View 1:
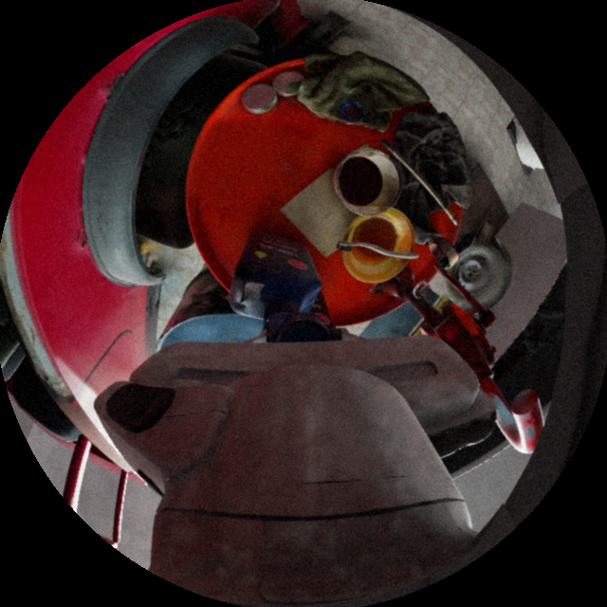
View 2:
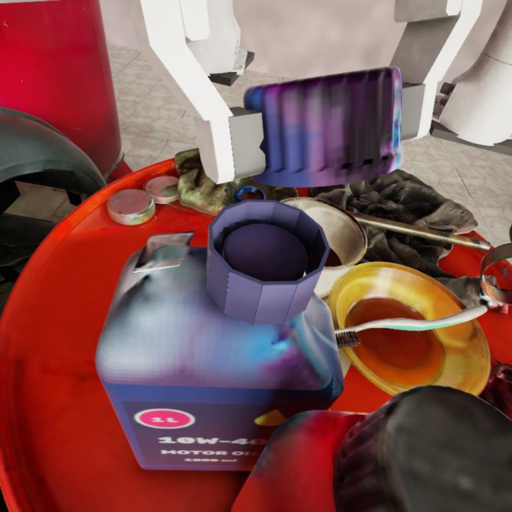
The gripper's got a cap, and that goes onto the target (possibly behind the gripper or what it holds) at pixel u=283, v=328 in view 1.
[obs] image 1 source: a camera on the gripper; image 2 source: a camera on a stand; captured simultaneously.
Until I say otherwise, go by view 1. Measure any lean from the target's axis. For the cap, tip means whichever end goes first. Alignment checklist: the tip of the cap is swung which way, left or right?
right
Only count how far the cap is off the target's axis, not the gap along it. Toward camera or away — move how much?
5.8 mm away from the camera.
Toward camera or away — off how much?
5.8 mm toward the camera.
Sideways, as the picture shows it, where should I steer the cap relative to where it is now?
Further left
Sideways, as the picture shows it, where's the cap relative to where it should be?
Too far right
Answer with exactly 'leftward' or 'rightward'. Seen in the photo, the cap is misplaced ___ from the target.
rightward
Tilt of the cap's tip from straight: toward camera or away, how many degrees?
Away, 25°
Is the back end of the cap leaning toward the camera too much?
Yes
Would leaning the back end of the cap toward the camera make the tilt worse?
Yes
